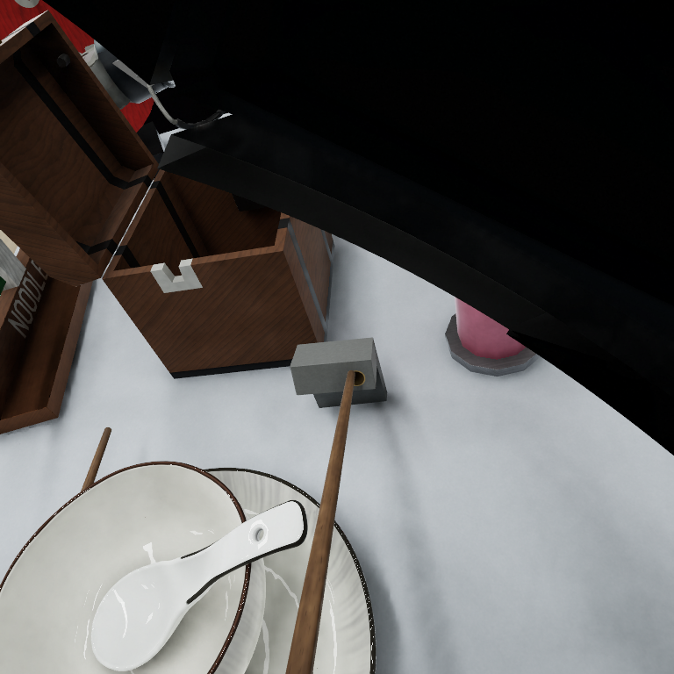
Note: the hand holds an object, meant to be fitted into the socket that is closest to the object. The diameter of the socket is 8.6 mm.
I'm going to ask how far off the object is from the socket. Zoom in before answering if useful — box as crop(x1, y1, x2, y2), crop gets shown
crop(310, 340, 410, 440)
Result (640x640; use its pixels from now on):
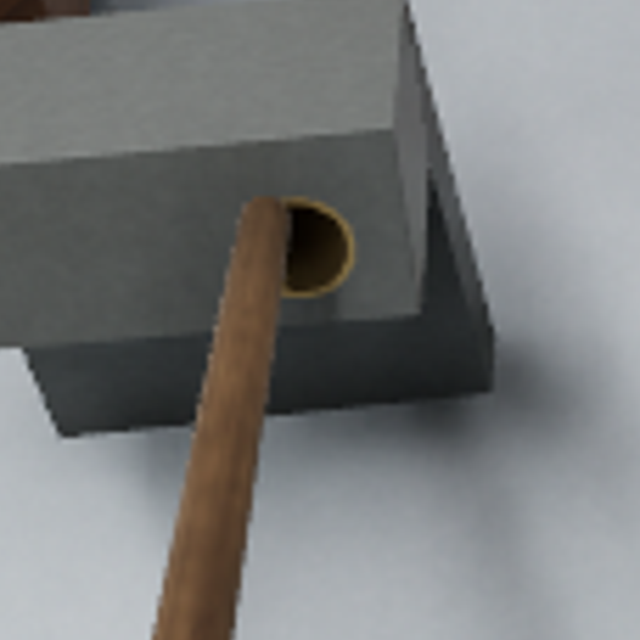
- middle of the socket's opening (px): (297, 248)
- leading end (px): (266, 214)
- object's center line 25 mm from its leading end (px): (240, 364)
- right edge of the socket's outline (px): (348, 255)
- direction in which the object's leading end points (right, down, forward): [0.11, -0.40, 0.91]
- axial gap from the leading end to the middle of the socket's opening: 1.2 mm
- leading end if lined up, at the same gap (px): (296, 255)
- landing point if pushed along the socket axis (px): (267, 207)
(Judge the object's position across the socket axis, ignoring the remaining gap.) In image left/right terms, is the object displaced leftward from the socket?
Yes
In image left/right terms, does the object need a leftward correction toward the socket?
No
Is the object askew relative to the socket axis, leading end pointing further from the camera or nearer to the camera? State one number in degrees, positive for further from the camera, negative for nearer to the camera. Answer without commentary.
3
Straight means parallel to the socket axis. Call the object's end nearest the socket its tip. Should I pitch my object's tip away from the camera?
No.
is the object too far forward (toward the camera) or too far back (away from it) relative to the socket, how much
too far forward, 3.6 mm
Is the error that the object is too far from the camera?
No
